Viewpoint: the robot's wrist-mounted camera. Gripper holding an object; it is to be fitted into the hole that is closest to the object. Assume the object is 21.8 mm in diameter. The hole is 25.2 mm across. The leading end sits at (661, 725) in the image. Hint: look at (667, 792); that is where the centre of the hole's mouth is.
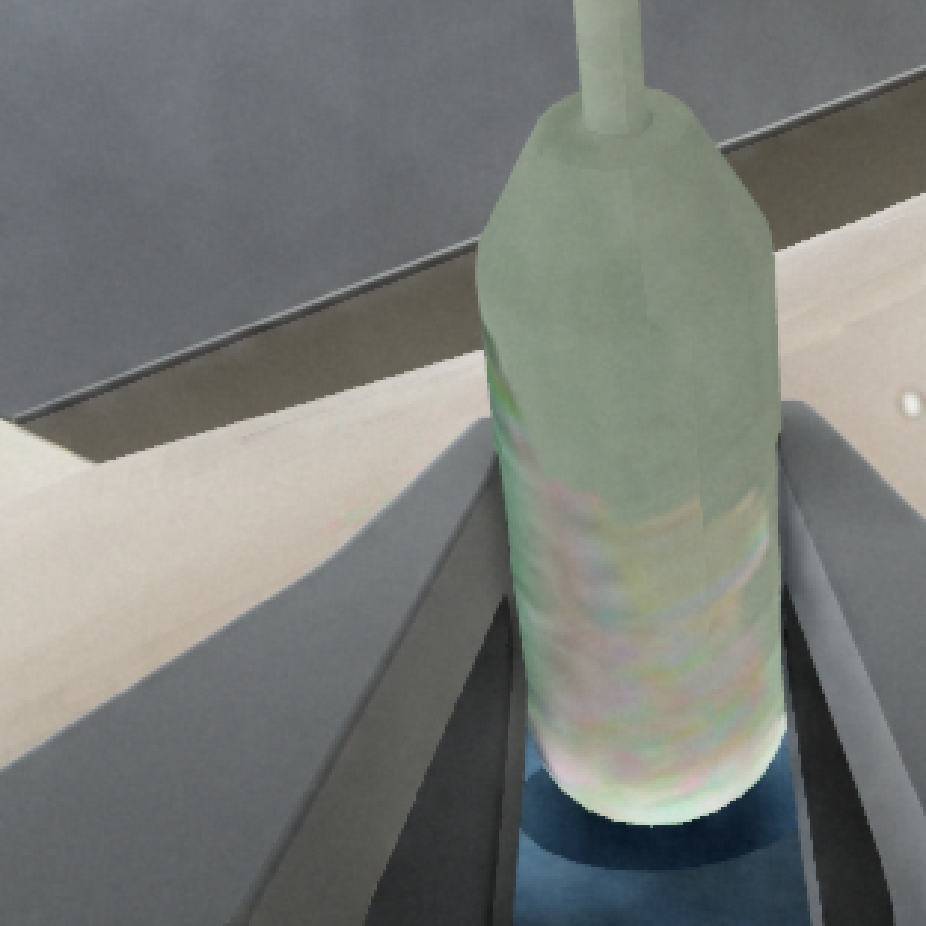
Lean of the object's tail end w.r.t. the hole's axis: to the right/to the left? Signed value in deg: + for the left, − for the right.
1
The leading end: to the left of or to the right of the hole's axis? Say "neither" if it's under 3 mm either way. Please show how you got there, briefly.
Leading end at (661, 725), hole at (667, 792)
Gap along the axis ≈ 6.1 mm
Pushed straight in, it lands at (664, 793)
Its miss has a component of 3.4 px to the left
Scale that way ≈ 12.0 px/mm
Offset = 3.4 / 12.0 = 0.3 mm
Answer: neither
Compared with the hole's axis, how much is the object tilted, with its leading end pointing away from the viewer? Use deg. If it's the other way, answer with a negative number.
27
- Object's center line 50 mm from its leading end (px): (624, 241)
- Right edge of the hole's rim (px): (818, 780)
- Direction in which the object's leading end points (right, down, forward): [0.00, 0.81, 0.58]
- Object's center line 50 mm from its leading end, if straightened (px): (631, 127)
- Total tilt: 27 deg
